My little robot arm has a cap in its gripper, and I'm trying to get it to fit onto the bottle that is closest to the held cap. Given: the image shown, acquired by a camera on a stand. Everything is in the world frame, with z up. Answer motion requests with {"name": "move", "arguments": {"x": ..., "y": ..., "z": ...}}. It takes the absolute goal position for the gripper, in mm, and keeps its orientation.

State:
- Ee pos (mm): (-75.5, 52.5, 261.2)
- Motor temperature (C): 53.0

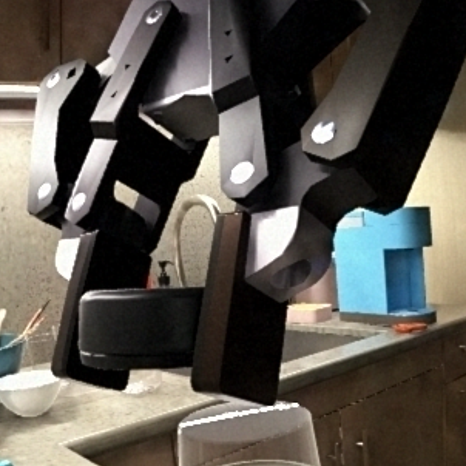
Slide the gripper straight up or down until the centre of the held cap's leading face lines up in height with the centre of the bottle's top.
{"name": "move", "arguments": {"x": -75.5, "y": 52.5, "z": 246.5}}
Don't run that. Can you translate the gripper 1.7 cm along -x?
{"name": "move", "arguments": {"x": -92.5, "y": 52.5, "z": 261.2}}
